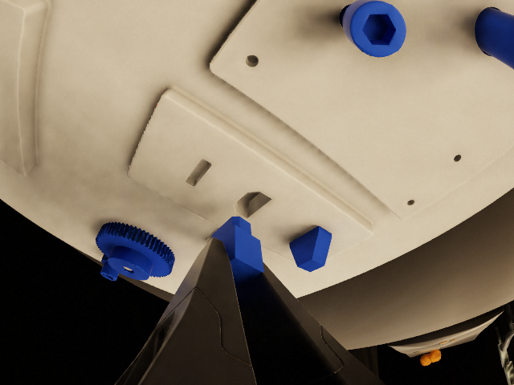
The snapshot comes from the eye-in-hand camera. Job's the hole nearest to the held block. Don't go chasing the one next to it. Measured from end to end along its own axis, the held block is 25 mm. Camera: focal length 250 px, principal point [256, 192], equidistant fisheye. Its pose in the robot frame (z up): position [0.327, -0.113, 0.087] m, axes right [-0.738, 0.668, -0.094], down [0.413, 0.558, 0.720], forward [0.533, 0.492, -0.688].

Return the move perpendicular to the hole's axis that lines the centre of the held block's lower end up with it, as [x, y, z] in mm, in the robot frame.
[-4.8, 4.4, 0.0]
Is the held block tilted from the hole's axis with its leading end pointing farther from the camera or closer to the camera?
farther
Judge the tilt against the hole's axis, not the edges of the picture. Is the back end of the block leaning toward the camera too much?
Yes
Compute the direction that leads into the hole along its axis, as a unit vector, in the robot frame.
[0.00, 0.00, -1.00]
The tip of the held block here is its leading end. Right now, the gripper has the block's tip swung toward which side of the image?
Left
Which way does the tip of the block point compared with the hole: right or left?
Left
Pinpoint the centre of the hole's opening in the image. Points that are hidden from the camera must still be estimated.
[249, 204]
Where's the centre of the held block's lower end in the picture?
[229, 230]
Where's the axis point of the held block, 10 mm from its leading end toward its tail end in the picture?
[229, 248]
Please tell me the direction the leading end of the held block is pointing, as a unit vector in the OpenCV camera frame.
[-0.07, -0.55, 0.83]
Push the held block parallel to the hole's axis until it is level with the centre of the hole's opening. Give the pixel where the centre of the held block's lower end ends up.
[235, 203]
